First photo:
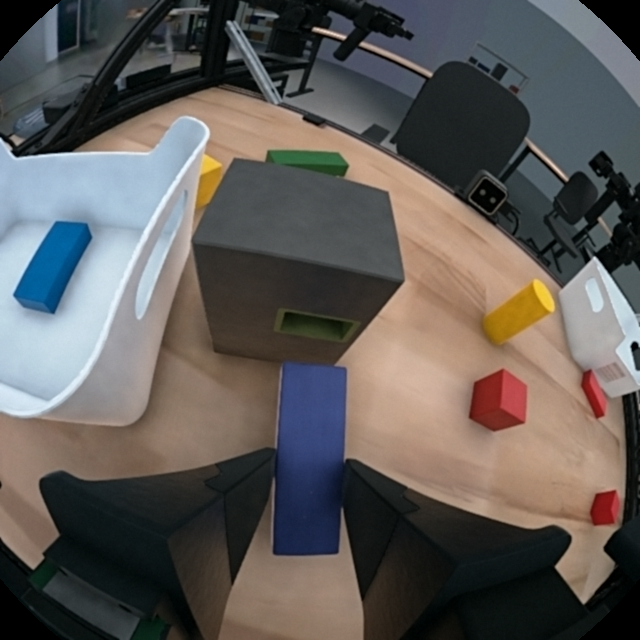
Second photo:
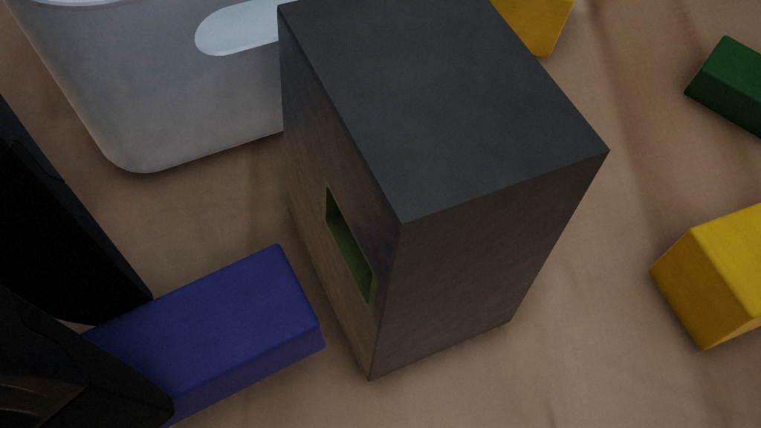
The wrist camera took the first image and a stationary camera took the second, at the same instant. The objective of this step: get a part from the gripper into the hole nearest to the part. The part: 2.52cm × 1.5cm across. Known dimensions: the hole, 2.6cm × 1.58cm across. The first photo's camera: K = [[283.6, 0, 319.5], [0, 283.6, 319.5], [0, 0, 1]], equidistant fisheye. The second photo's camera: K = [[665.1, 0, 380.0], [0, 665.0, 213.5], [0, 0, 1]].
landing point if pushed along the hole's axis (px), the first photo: (314, 340)

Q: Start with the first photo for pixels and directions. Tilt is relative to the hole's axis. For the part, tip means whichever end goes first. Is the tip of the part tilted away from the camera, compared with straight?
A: No

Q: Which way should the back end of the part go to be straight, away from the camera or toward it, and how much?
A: Toward the camera, 8 degrees.
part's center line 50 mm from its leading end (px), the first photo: (306, 491)
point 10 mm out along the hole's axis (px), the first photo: (314, 350)
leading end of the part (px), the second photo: (303, 293)
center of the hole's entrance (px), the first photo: (315, 327)

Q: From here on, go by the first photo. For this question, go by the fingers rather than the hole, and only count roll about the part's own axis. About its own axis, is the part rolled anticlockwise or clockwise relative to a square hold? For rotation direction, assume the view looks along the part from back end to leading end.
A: clockwise
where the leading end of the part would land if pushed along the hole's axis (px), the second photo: (349, 277)
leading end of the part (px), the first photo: (312, 367)
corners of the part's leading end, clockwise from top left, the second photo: (278, 239), (320, 323), (329, 348), (289, 268)
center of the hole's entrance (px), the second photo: (347, 245)
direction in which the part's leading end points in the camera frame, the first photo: [0.05, -0.93, 0.37]

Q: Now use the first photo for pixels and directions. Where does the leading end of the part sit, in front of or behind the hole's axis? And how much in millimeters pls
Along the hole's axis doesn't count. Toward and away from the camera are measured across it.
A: behind, 12.1 mm

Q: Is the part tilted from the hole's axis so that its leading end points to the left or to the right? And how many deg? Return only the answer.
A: left, 1°
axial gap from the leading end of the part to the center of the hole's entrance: 12.2 mm

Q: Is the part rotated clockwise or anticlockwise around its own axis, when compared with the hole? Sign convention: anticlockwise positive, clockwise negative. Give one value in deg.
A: 3

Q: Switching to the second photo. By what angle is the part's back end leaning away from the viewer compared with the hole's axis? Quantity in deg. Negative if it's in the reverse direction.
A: 6

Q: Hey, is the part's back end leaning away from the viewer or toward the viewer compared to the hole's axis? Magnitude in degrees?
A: away, 6°
